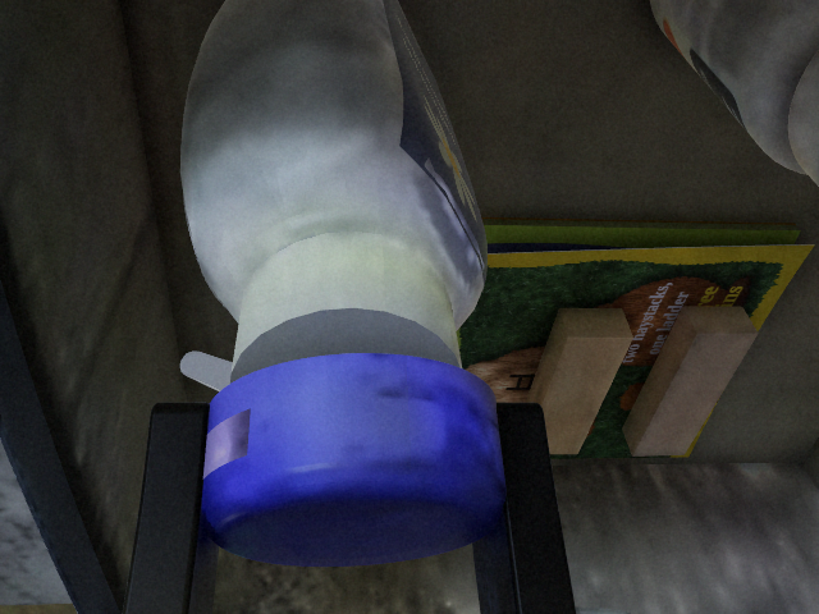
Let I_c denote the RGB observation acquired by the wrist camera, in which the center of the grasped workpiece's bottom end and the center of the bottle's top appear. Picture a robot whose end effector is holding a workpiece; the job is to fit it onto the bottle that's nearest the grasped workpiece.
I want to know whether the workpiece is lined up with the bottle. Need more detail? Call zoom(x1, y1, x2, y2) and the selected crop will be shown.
zoom(120, 70, 620, 570)
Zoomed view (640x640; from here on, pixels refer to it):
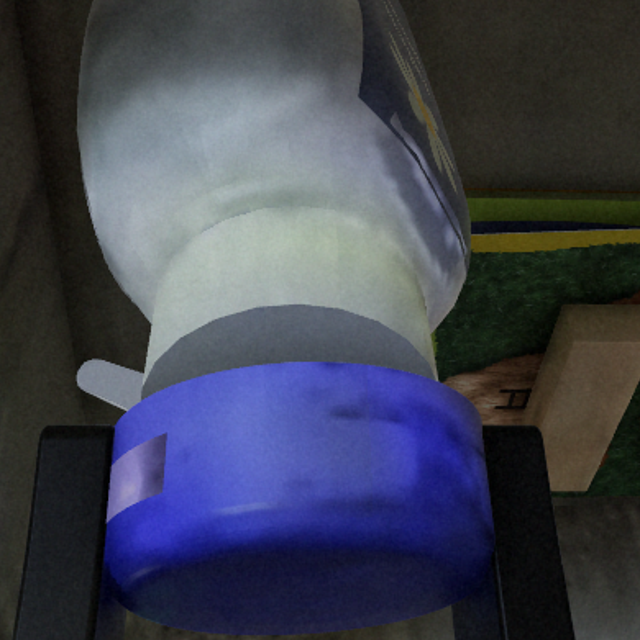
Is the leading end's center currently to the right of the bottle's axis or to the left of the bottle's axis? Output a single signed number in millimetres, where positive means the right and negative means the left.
1
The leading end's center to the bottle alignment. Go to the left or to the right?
Left
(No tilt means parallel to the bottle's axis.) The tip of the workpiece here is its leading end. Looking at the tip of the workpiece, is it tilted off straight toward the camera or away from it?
Toward
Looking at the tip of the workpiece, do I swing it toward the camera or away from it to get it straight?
Away
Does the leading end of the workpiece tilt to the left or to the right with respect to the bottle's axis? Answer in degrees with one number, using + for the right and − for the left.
0
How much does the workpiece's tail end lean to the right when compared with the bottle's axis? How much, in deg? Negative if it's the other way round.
0
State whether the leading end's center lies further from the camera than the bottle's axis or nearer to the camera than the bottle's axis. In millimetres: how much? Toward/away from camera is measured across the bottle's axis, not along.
7 mm nearer
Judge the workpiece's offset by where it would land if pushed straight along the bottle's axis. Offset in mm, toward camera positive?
7 mm
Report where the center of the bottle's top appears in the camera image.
x=292, y=414
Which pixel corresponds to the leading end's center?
x=298, y=438
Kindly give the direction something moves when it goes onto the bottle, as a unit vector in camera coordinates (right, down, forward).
[-0.08, -0.66, 0.74]
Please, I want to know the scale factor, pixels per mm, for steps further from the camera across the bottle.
5.5
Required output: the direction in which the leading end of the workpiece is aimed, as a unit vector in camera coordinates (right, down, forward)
[-0.06, -0.86, 0.51]
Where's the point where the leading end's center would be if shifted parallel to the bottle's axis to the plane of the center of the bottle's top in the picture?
x=297, y=376
